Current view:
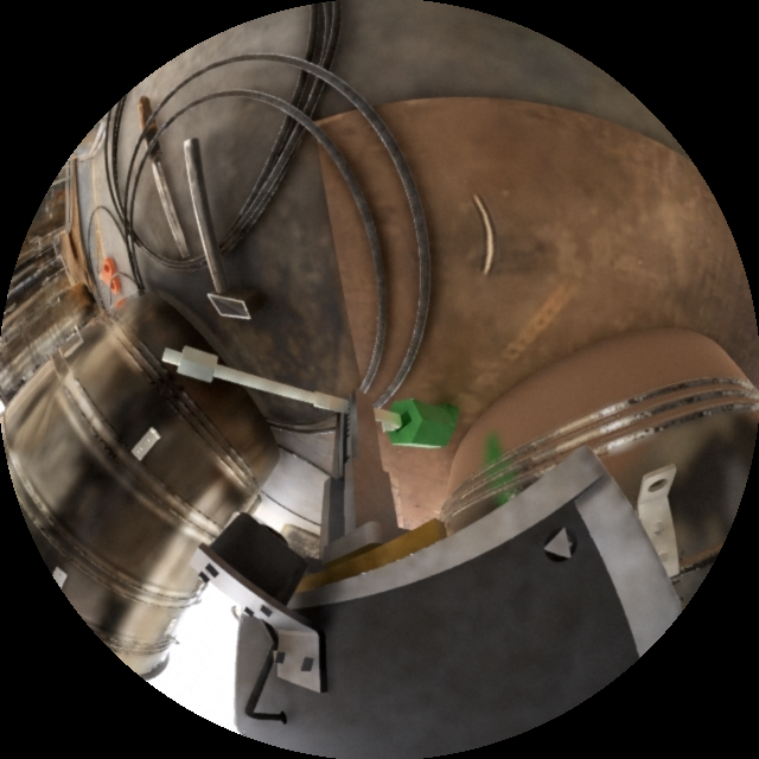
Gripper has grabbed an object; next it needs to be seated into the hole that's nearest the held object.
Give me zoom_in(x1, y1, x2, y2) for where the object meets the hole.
zoom_in(330, 360, 450, 480)
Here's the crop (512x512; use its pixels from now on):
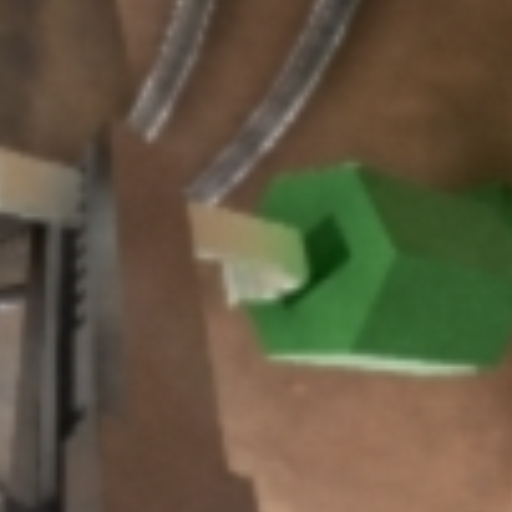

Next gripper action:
Turn the object 12° anticlockwise, as seen from its back end. Shift the object 2 mm toward the top of the picture and 3 mm nearer to the camera. Then push it straight in.

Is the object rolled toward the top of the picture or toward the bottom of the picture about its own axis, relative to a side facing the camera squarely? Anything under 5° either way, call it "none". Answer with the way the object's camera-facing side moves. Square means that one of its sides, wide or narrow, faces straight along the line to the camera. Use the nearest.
up
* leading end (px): x=282, y=271
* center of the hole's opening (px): x=309, y=261
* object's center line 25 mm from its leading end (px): x=173, y=247
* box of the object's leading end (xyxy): [251, 234, 315, 307]
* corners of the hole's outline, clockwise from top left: x=267, y=266, x=332, y=211, x=353, y=257, x=286, y=311
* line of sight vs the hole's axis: 41°
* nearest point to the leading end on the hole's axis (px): x=300, y=260
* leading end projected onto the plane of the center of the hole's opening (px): x=291, y=273
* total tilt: 1°
